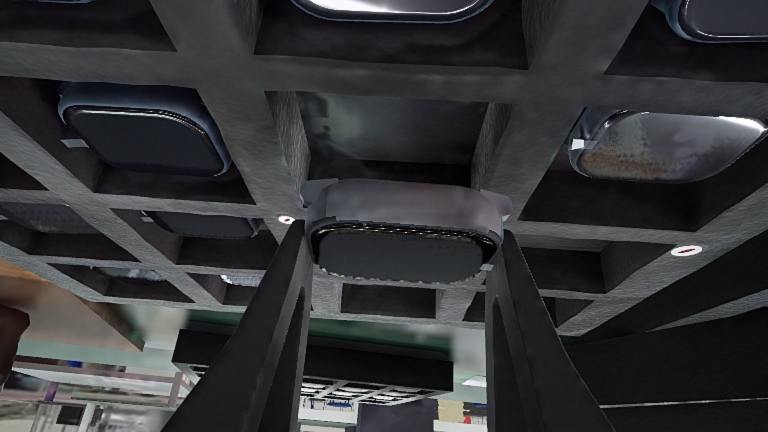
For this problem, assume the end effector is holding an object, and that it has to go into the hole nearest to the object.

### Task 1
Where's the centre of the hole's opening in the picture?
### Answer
(386, 165)

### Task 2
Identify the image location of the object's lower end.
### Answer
(402, 208)

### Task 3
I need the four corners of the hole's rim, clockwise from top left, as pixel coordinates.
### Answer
(261, 87), (516, 102), (471, 218), (301, 207)

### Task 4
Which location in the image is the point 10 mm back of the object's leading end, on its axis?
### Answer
(400, 244)

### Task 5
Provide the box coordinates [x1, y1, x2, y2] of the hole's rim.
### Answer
[261, 87, 516, 218]

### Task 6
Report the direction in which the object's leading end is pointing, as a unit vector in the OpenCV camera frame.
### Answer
[0.05, -0.90, 0.44]

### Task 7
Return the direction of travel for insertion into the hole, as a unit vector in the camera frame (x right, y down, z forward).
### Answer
[0.07, -0.89, 0.44]

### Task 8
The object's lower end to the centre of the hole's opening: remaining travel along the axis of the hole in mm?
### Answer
17 mm

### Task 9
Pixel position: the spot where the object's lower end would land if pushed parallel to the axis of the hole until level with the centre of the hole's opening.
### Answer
(405, 152)

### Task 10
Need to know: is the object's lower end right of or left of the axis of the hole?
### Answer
right

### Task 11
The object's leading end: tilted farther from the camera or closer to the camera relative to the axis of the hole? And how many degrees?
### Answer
0°

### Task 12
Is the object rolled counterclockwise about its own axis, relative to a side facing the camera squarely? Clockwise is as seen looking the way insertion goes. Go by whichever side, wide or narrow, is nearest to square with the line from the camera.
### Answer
no

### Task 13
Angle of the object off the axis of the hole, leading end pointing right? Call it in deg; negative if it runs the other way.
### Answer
-1

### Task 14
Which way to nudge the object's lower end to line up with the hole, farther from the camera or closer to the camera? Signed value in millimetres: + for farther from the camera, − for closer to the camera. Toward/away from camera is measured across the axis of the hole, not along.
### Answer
7

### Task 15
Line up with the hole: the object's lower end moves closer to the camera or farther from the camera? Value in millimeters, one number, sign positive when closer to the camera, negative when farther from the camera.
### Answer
-7
